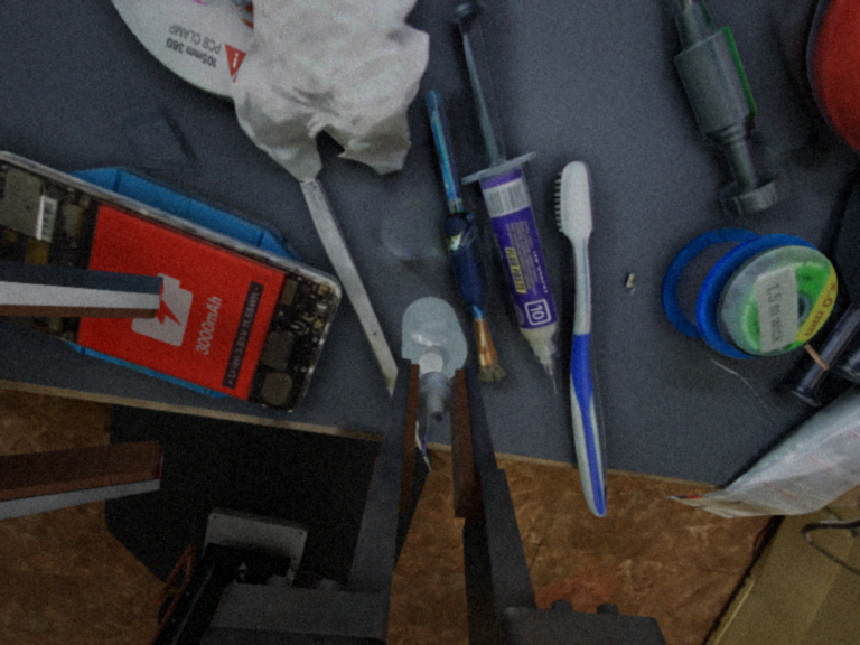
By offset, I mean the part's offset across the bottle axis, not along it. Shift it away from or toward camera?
Toward
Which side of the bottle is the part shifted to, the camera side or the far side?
The far side, 3 mm.
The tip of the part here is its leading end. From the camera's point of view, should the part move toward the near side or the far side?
Toward the near side.
